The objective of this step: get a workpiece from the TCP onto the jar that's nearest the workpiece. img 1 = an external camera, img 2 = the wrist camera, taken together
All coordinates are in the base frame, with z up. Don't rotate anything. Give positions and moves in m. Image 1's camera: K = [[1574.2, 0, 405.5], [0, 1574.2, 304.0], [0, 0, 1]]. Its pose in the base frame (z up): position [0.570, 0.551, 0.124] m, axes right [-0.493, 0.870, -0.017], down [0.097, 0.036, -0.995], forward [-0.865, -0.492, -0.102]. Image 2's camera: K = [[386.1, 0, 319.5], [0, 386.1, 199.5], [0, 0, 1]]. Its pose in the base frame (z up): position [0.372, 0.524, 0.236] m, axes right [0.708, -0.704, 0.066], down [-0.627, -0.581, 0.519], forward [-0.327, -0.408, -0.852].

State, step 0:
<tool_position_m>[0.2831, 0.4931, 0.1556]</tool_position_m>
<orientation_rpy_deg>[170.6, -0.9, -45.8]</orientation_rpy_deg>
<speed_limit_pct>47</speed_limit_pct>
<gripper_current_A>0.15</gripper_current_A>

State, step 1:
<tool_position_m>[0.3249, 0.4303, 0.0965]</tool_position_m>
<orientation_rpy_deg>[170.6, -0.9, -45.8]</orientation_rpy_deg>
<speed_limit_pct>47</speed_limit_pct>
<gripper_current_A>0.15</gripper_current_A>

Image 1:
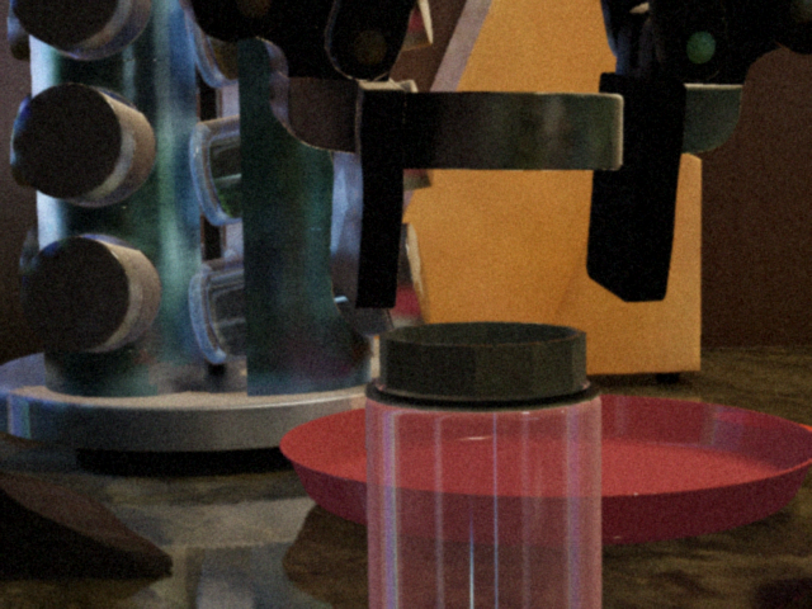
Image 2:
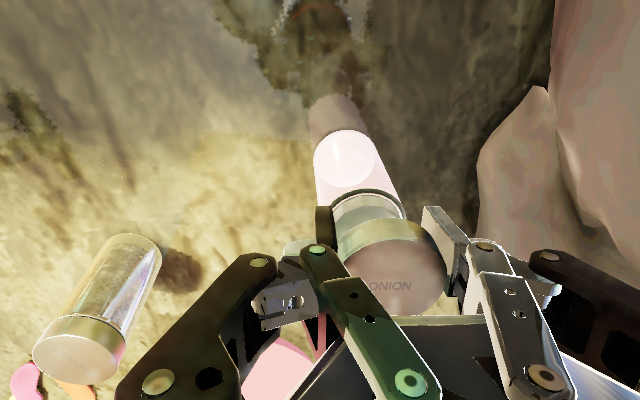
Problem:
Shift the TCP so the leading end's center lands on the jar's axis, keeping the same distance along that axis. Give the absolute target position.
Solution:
[0.3172, 0.4233, 0.0965]
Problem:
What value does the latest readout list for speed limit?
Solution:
47%
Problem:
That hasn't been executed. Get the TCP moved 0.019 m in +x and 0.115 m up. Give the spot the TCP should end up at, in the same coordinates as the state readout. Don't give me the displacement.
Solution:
[0.3439, 0.4303, 0.2115]
